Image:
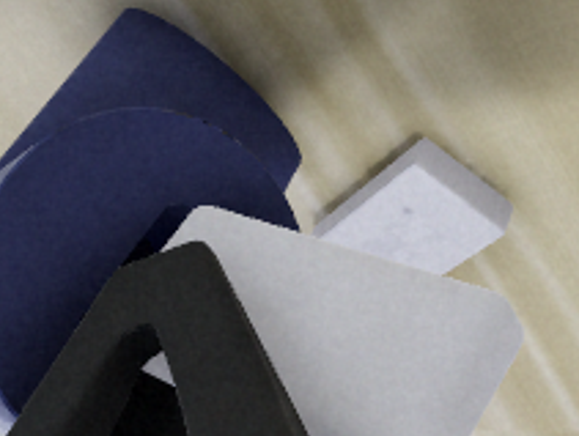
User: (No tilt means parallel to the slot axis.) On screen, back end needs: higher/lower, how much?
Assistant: Higher, 20°
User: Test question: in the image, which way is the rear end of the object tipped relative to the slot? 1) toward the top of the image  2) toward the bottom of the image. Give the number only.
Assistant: 2
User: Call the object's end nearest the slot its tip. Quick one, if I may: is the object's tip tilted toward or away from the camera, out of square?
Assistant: Toward
